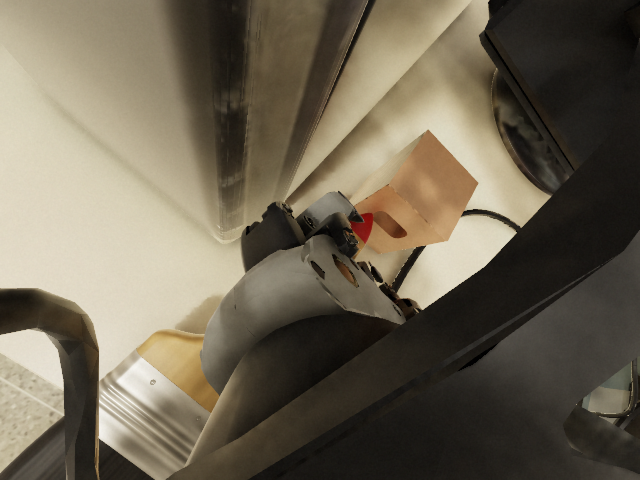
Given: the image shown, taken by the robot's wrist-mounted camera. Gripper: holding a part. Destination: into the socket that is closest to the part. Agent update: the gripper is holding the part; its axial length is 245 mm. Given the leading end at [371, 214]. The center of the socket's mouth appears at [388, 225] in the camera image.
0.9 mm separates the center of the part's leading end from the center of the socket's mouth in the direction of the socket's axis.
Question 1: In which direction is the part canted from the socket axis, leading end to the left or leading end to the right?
Right
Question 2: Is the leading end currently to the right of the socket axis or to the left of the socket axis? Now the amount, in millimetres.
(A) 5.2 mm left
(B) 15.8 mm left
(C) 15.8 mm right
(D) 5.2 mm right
B
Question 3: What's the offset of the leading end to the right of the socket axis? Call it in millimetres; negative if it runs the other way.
-15.8
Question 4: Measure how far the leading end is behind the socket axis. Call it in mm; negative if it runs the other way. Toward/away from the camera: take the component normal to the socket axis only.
-1.7
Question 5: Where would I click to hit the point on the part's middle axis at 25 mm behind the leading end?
[352, 236]
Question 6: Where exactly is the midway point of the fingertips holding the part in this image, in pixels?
[338, 250]
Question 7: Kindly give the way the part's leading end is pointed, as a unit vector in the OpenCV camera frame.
[0.64, -0.69, 0.33]
